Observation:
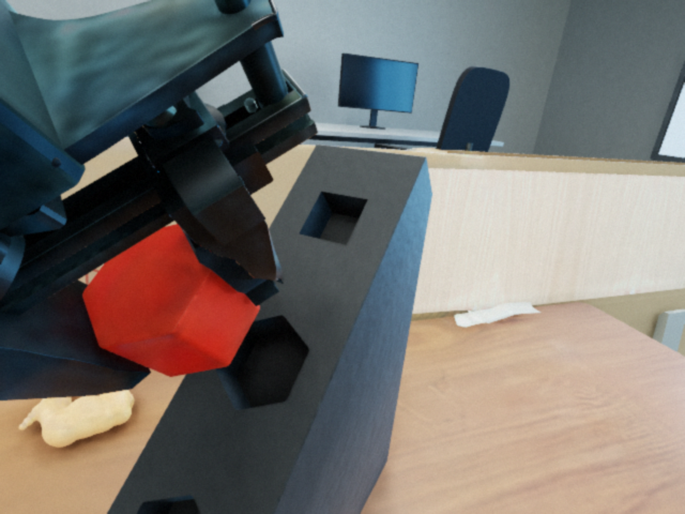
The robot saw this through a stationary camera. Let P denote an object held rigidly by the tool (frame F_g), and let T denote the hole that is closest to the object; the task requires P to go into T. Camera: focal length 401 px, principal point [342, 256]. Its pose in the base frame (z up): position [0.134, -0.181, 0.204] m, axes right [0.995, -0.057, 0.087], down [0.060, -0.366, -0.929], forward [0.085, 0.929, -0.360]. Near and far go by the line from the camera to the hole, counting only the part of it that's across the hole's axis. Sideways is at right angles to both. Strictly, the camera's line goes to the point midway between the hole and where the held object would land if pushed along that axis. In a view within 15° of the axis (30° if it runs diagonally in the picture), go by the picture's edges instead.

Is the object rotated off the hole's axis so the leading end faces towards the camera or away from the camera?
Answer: away

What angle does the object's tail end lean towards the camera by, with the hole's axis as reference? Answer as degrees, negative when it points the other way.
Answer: 3

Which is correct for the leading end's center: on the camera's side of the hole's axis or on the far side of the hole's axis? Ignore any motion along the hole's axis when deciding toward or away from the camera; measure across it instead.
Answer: far side

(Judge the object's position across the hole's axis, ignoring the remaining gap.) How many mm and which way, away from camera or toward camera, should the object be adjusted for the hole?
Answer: 4 mm toward the camera.

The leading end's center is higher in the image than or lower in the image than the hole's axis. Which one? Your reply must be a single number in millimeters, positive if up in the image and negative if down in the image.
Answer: 1

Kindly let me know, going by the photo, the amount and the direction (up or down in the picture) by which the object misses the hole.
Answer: Up, 1 mm

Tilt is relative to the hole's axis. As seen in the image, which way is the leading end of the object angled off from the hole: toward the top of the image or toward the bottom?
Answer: bottom

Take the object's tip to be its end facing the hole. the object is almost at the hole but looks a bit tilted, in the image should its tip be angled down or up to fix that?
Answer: its tip should be angled up.

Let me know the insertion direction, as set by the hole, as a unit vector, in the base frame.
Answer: [0.38, 0.57, -0.73]

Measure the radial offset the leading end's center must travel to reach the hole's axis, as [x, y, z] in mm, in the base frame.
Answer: [2.6, -2.9, -0.9]
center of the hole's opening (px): [261, 359]
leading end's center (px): [204, 320]
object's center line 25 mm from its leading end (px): [150, 281]
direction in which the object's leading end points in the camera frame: [0.22, 0.50, 0.84]
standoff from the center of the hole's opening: 32 mm
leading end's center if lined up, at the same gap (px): [210, 328]
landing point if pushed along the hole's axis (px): [254, 352]
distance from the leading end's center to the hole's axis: 4 mm
